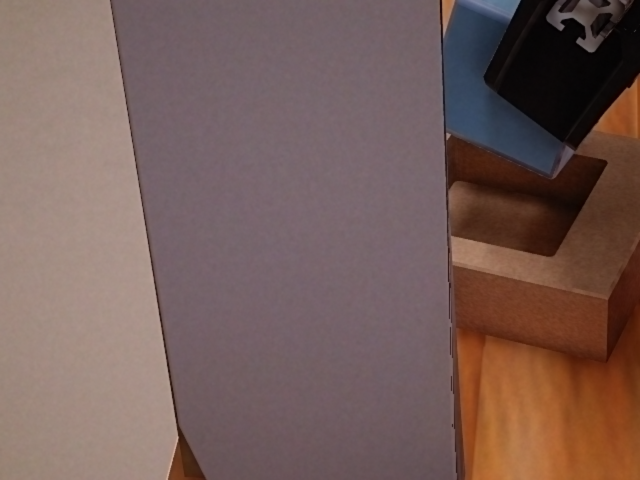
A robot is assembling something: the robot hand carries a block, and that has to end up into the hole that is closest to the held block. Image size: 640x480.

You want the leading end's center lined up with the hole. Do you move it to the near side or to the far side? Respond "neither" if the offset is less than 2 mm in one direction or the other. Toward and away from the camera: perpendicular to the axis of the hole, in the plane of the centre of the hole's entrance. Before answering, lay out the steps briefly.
Leading end at (509, 122), hole at (501, 191)
Gap along the axis ≈ 15.0 mm
Pushed straight in, it lands at (510, 183)
Its miss has a component of 7.7 px to the far side
Scale that way ≈ 2.85 px/mm
Offset = 7.7 / 2.85 = 2.7 mm
Answer: near side

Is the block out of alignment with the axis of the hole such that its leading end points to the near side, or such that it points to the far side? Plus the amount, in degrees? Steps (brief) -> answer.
Leading end at (509, 122)
10 mm back along its center line: (523, 81)
If it were straight, that would be at (509, 80)
The difference has a component of 1.2 px to the far side
At about 2.74 px/mm, that's 1.2 / 2.74 = 0.4 mm
Its rear end leans asin(0.4 / 10) = 2° that way, so its leading end points to the near side
Answer: near side, 2°

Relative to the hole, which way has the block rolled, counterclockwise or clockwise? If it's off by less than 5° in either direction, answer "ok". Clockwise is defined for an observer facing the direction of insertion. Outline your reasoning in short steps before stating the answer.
Across its leading end, its midline runs from (444, 93) to (576, 152)
Matched to the hole, that would run from (444, 94) to (576, 151)
So it's rolled about 1° clockwise
Answer: ok

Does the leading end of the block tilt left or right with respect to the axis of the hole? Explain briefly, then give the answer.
Leading end at (509, 122)
10 mm back along its center line: (523, 81)
If it were straight, that would be at (509, 80)
The difference has a component of 14.6 px right
At about 5.07 px/mm, that's 14.6 / 5.07 = 2.9 mm
Its rear end leans asin(2.9 / 10) = 17° that way, so its leading end points left
Answer: left

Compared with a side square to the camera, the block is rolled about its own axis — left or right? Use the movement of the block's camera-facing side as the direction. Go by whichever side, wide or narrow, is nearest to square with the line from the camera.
left

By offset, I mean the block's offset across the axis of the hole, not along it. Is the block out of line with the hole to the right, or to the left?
right

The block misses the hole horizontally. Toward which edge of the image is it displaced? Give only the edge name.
right
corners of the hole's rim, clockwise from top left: (454, 130), (609, 160), (553, 258), (389, 222)
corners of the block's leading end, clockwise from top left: (471, 66), (599, 122), (551, 183), (416, 122)
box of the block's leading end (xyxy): [416, 66, 599, 183]
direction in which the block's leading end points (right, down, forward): [-0.22, 0.79, 0.57]
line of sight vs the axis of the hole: 54°
